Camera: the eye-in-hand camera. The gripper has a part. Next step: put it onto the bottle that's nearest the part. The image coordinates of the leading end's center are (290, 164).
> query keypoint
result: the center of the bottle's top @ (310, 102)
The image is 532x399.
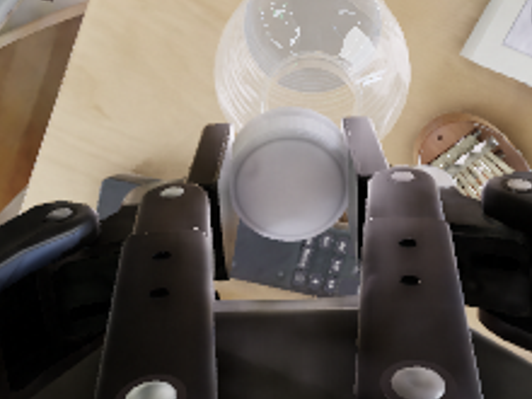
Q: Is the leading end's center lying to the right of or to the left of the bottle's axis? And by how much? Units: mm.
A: left, 4 mm
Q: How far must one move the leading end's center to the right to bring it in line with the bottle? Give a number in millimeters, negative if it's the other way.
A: 4
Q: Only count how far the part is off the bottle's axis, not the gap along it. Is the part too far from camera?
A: Yes
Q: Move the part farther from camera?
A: No
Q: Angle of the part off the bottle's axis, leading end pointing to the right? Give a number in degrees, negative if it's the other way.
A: -3
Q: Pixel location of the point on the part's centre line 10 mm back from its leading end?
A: (290, 183)
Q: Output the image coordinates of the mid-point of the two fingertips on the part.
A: (290, 160)
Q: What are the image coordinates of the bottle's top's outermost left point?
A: (259, 99)
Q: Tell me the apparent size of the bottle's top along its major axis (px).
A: 103 px
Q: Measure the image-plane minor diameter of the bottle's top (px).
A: 98 px
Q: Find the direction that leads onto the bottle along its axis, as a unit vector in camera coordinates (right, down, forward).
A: [0.06, -0.29, 0.95]
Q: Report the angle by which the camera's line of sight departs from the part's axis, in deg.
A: 25°
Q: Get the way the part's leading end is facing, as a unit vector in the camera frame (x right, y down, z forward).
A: [0.02, -0.36, 0.93]
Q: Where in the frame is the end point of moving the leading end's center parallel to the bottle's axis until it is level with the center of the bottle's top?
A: (293, 125)
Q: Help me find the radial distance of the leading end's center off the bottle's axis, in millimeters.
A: 8 mm
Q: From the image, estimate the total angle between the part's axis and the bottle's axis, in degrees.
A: 5°
